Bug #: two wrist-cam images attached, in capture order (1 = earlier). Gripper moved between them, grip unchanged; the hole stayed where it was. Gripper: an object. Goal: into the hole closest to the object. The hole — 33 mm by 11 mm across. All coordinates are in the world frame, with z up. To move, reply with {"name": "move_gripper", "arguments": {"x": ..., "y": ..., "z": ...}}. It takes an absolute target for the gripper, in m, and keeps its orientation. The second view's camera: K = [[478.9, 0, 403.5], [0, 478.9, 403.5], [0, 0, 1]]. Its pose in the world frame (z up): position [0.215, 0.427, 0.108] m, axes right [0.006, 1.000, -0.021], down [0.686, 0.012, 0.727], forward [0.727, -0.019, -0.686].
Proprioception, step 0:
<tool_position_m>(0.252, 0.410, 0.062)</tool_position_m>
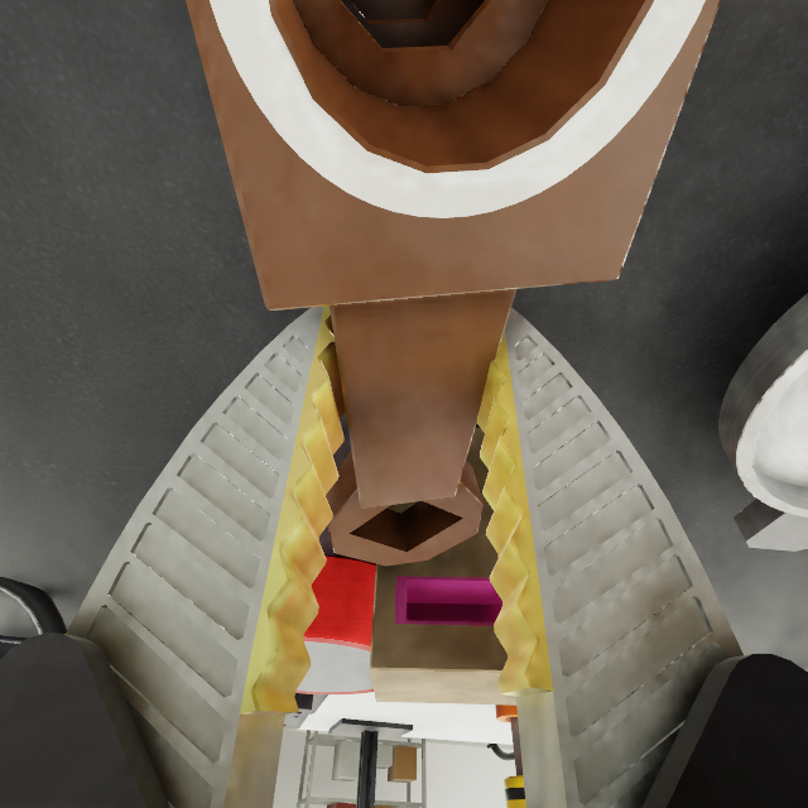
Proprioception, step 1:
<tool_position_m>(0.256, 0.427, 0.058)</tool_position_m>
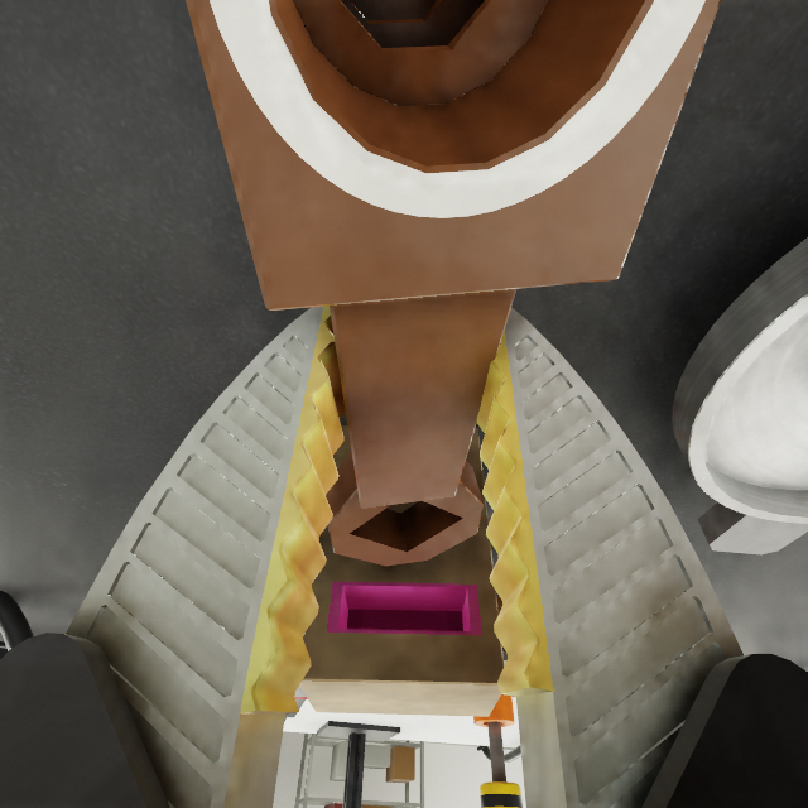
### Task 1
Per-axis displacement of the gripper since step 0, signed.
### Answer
(0.004, 0.017, -0.004)

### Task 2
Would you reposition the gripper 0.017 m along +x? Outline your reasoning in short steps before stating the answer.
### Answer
Now at (0.256, 0.427, 0.058)
Move by (0.017, 0.000, 0.000)
x: 0.256 + 0.017 = 0.273
y: 0.427 + 0.000 = 0.427
z: 0.058 + 0.000 = 0.058
So: {"name": "move_gripper", "arguments": {"x": 0.273, "y": 0.427, "z": 0.058}}

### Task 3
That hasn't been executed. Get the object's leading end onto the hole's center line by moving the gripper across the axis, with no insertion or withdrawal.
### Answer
{"name": "move_gripper", "arguments": {"x": 0.256, "y": 0.427, "z": 0.066}}
